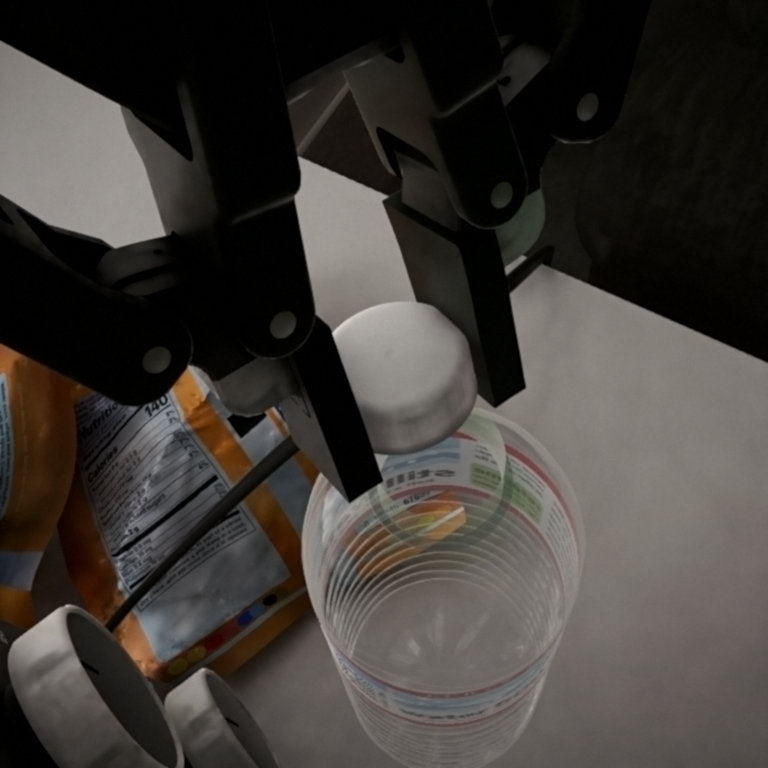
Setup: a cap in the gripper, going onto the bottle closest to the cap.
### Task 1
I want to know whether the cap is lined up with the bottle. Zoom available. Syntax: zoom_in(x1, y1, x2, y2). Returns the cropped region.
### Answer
zoom_in(190, 240, 540, 590)
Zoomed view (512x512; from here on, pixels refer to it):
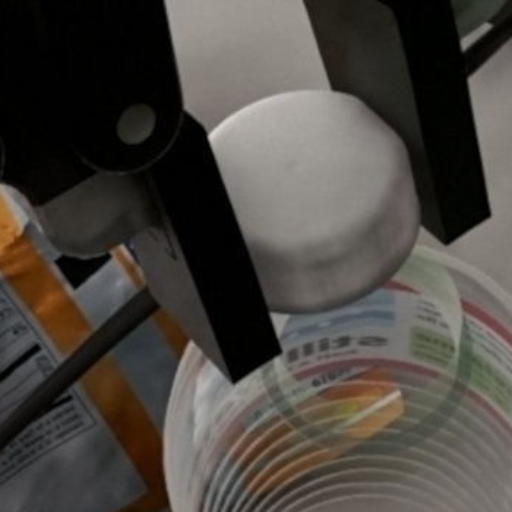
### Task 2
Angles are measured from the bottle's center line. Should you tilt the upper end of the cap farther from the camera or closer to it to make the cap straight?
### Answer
closer
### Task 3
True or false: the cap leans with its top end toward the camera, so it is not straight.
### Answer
False
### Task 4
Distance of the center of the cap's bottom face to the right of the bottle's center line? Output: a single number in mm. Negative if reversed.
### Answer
-5.8
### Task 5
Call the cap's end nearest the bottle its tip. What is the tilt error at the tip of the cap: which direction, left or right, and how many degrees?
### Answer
Right, 6.7°
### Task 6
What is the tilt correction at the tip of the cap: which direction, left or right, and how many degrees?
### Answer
Left, 6.7°
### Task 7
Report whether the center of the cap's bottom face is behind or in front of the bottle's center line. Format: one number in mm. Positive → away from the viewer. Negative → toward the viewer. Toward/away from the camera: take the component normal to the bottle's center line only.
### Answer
+9.8
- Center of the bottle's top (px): x=365, y=349
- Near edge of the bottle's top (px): x=373, y=453
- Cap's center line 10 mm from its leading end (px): x=296, y=172
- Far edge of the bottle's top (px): x=358, y=252
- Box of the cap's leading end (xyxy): [203, 144, 420, 314]
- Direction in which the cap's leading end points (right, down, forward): [0.19, 0.64, 0.74]
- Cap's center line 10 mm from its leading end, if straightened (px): x=306, y=187
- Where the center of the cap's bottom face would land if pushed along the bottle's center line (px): x=316, y=284
